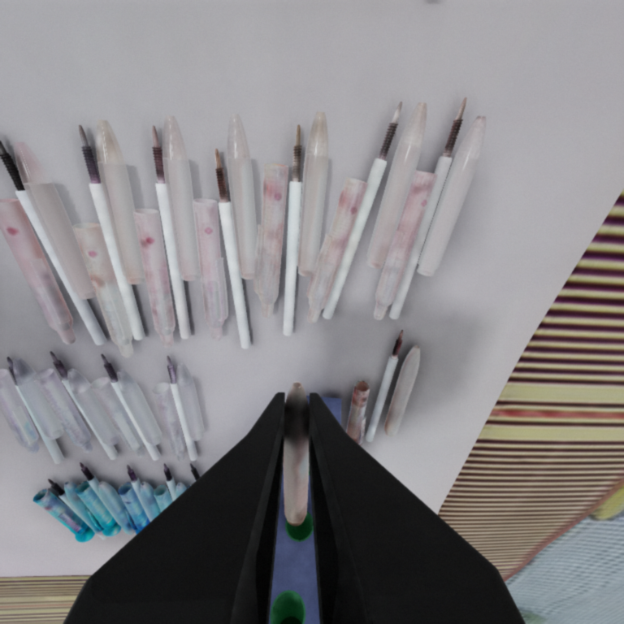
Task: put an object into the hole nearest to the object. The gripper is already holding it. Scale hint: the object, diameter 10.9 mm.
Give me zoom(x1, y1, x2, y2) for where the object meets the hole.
zoom(240, 420, 360, 540)
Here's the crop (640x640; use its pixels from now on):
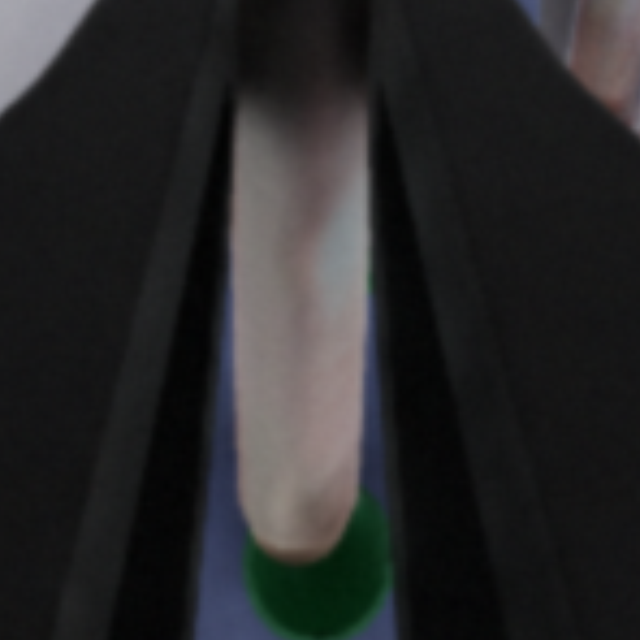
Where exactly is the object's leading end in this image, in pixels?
x=298, y=509
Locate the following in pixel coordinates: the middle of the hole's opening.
x=319, y=556
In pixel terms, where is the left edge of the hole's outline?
x=249, y=562
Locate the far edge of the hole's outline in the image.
x=316, y=479
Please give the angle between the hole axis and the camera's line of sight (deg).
22.6 deg
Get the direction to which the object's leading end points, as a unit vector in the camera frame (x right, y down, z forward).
[-0.03, 0.87, 0.49]
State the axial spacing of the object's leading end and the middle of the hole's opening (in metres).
0.0018 m
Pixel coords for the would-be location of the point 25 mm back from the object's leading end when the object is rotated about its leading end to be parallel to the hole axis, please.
x=292, y=363
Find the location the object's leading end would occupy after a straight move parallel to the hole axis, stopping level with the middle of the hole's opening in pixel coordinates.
x=298, y=518
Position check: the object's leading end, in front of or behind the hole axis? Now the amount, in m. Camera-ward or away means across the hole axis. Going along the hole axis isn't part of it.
behind, 0.0032 m
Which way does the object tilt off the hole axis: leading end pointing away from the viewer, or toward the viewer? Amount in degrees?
toward, 1.9 deg
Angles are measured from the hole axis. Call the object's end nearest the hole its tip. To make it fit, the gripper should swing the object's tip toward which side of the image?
Right
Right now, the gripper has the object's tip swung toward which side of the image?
Left
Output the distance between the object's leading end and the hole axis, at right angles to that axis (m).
0.0037 m
